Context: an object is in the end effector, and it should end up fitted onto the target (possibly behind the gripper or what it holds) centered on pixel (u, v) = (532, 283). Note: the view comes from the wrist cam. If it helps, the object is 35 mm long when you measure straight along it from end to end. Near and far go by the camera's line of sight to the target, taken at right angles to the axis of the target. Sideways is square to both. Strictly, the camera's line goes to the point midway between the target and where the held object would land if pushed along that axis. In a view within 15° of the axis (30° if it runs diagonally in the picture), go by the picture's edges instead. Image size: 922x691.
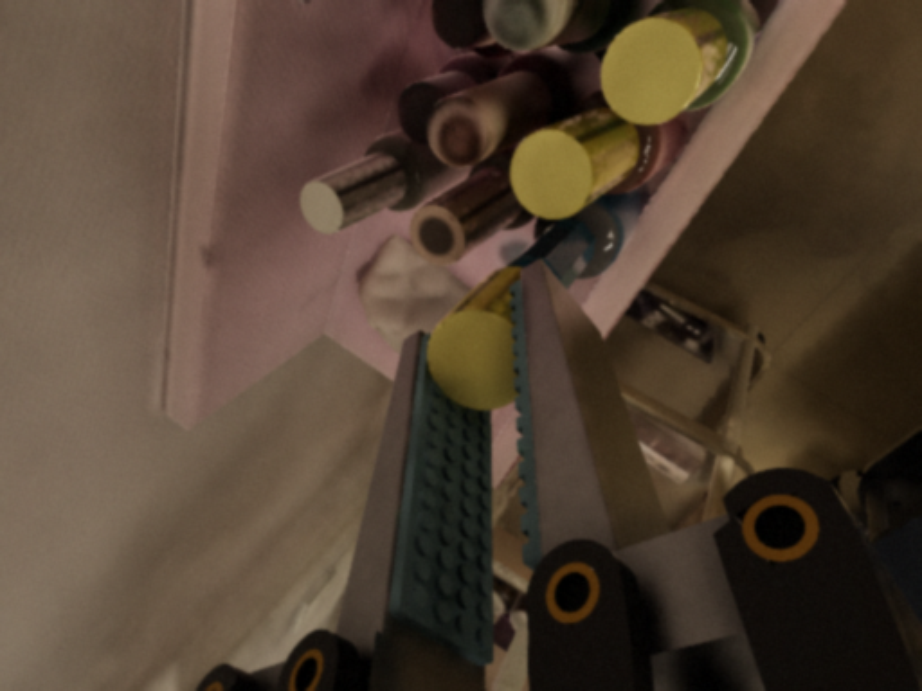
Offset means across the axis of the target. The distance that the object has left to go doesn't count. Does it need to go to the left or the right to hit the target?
left
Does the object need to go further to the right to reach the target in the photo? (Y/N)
N
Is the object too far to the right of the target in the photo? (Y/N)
Y
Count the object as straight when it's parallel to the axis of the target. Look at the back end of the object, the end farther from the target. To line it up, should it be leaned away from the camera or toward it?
Away
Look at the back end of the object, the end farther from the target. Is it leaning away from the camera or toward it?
Toward it
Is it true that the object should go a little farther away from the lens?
Yes
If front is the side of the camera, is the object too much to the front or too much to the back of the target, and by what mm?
Too much to the front, 2.1 mm.
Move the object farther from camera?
Yes
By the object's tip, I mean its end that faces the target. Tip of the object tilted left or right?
Left
